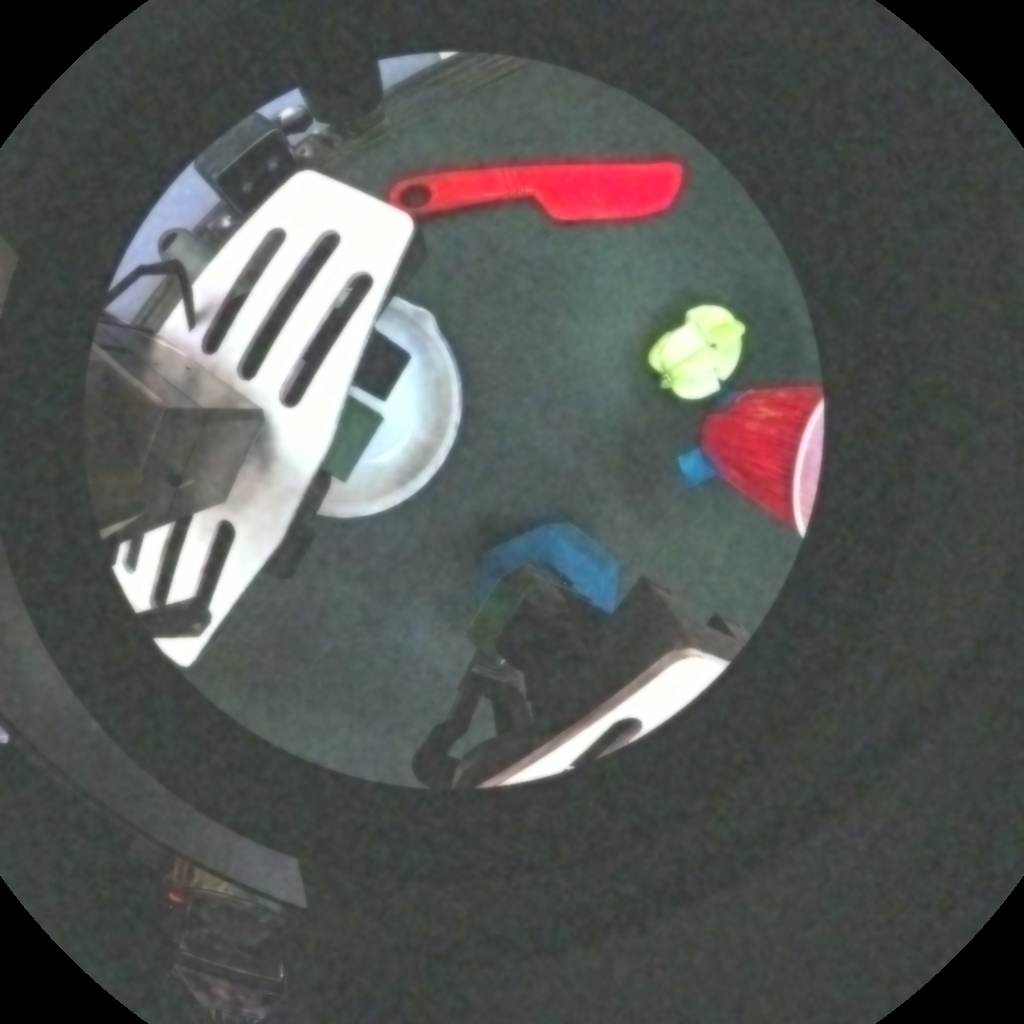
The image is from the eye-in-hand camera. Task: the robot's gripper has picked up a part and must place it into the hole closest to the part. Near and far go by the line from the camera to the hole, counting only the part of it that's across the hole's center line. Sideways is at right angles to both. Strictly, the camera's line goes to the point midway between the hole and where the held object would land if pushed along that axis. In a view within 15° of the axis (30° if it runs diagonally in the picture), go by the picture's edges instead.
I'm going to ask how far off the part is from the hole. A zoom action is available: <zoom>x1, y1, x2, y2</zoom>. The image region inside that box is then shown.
<zoom>460, 510, 630, 680</zoom>
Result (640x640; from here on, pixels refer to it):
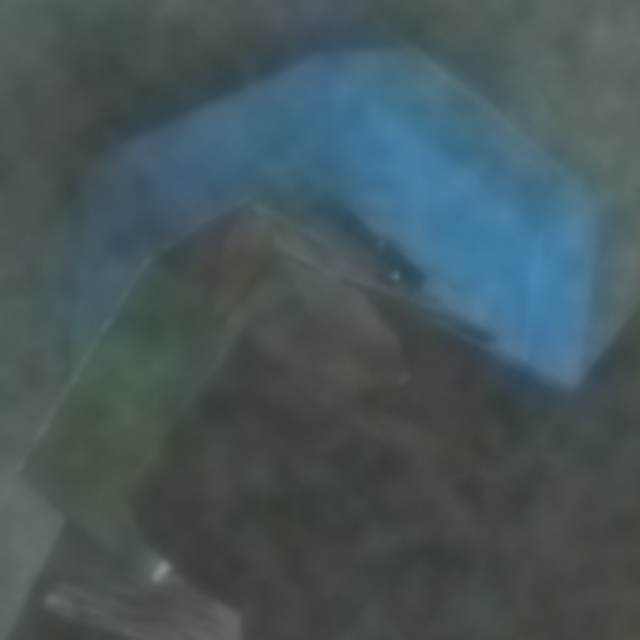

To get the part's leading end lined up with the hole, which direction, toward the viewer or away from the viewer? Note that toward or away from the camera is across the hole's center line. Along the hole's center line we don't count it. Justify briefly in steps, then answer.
Leading end at (269, 334), hole at (286, 333)
Gap along the axis ≈ 11.9 mm
Pushed straight in, it lands at (302, 320)
Its miss has a component of 19.8 px toward the viewer
Scale that way ≈ 6.48 px/mm
Offset = 19.8 / 6.48 = 3.1 mm
Answer: away

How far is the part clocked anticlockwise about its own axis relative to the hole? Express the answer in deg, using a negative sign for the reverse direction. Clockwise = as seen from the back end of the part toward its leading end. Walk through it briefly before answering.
Across its leading end, its midline runs from (204, 286) to (335, 383)
Matched to the hole, that would run from (206, 283) to (333, 385)
So it's rolled about 3° anticlockwise
Answer: 3

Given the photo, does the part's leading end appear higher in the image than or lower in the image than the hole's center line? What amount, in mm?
higher, 0.9 mm

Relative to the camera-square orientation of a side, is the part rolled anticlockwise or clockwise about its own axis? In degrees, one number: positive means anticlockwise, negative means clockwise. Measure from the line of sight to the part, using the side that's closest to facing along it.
19
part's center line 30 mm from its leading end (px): (171, 405)
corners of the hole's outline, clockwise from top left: (300, 171), (432, 279), (271, 489), (150, 381)
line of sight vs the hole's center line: 24 degrees
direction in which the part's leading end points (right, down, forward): [0.42, -0.10, 0.90]
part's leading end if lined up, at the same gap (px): (252, 348)
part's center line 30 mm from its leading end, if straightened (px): (169, 375)
